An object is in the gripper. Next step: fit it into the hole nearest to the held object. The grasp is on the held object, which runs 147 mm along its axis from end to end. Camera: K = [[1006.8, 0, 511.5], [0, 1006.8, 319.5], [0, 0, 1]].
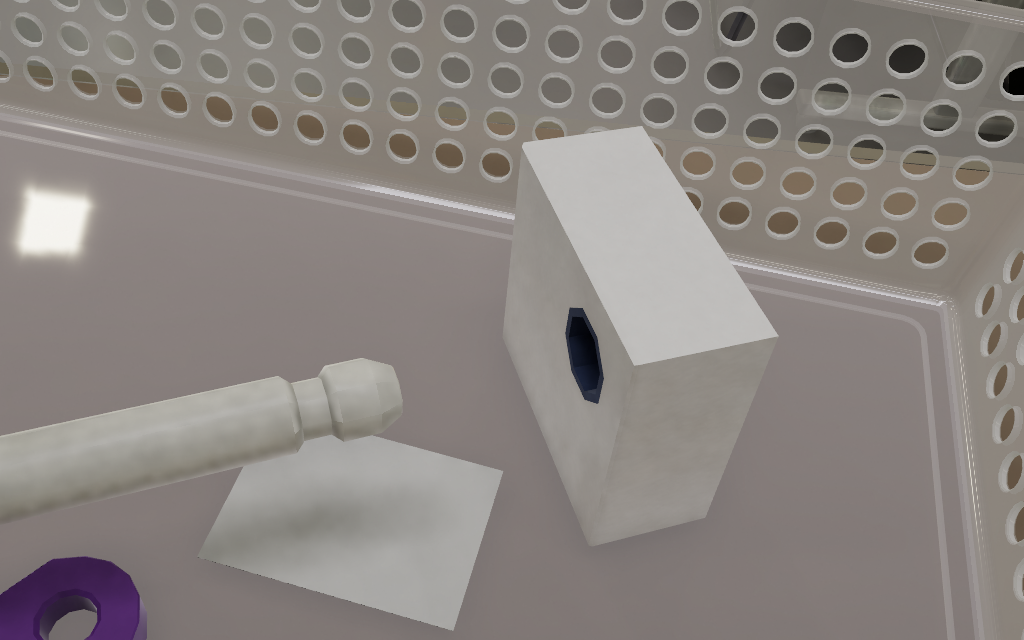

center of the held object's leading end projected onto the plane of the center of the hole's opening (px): (593, 349)
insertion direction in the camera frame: [0.95, -0.18, 0.26]
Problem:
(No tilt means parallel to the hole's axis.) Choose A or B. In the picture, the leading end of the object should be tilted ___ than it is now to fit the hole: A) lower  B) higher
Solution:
A
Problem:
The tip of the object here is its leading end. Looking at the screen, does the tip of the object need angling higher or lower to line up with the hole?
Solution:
Lower
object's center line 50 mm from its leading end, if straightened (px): (69, 454)
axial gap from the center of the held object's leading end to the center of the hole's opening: 34.7 mm
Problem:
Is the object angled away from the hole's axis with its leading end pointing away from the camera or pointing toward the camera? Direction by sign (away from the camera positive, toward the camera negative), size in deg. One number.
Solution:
3
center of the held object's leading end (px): (395, 389)
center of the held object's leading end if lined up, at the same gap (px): (391, 393)
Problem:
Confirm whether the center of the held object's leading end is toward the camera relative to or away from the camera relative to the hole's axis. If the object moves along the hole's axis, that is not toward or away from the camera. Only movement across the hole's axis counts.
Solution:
toward
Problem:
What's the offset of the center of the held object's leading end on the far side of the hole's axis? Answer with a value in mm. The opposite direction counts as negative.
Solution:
-5.6
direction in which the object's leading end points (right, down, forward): [0.93, -0.20, 0.31]
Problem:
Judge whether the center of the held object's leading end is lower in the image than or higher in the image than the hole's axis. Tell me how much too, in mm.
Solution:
higher, 0.5 mm
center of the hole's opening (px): (583, 355)
